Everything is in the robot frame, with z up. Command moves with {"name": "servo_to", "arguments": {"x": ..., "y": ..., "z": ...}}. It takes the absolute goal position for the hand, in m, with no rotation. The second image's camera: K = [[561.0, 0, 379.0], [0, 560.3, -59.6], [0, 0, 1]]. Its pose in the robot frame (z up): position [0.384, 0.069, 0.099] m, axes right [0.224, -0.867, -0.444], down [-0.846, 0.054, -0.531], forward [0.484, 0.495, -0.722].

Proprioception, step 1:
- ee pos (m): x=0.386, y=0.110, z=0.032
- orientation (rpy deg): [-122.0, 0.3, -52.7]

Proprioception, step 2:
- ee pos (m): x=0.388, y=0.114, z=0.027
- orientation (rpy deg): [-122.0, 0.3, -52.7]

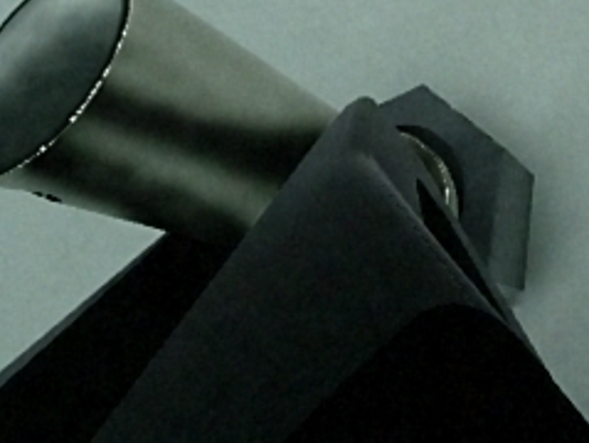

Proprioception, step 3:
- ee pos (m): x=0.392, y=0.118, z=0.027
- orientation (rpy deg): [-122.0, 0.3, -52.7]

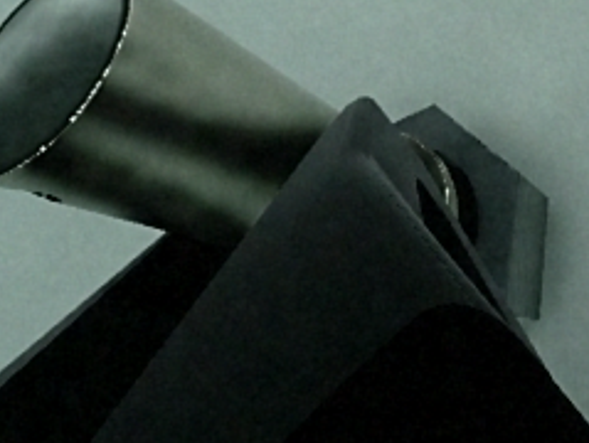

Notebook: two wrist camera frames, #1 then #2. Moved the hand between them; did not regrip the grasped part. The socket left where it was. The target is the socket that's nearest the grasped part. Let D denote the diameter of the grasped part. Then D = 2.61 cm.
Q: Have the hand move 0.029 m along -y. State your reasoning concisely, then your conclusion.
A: Now at x=0.392, y=0.118, z=0.027
Move by x=0.000, y=-0.029, z=0.000
x: 0.392 + 0.000 = 0.392
y: 0.118 - 0.029 = 0.089
z: 0.027 + 0.000 = 0.027
Answer: {"name": "servo_to", "arguments": {"x": 0.392, "y": 0.089, "z": 0.027}}
